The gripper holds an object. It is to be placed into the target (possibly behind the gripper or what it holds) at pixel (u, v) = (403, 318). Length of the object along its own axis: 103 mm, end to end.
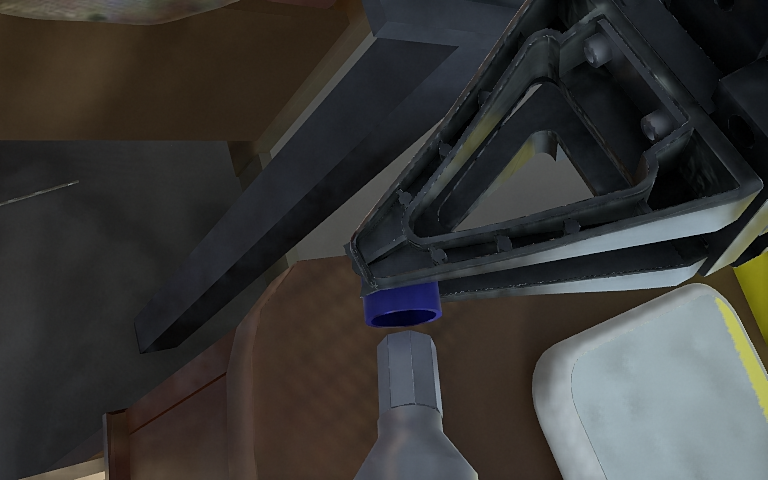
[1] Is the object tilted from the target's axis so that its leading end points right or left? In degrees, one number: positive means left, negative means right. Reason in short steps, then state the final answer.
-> Leading end at [406, 346]
20 mm back along its center line: [412, 425]
If it were straight, that would be at [416, 435]
The difference has a component of 3.0 px left
At about 4.56 px/mm, that's 3.0 / 4.56 = 0.7 mm
Its rear end leans asin(0.7 / 20) = 2° that way, so its leading end points right
So: -2
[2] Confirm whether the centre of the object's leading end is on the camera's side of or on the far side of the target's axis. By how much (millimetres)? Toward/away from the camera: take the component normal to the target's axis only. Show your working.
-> Leading end at [406, 346], target at [403, 318]
Gap along the axis ≈ 5.8 mm
Pushed straight in, it lands at [403, 322]
Its miss has a component of 4.4 px away from the camera
Scale that way ≈ 0.96 px/mm
Offset = 4.4 / 0.96 = 4.6 mm
So: far side, 4.6 mm
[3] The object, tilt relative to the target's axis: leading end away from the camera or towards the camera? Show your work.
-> If it were straight, the object would be seen about 79° from end-on
It's seen about 57° from end-on
Its rear end leans 79 - 57 = 22° towards the camera, so its leading end points away from the camera
So: away
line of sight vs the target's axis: 77°
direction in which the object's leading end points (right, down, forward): [-0.04, -0.74, 0.67]
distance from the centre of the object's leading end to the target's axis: 4.5 mm
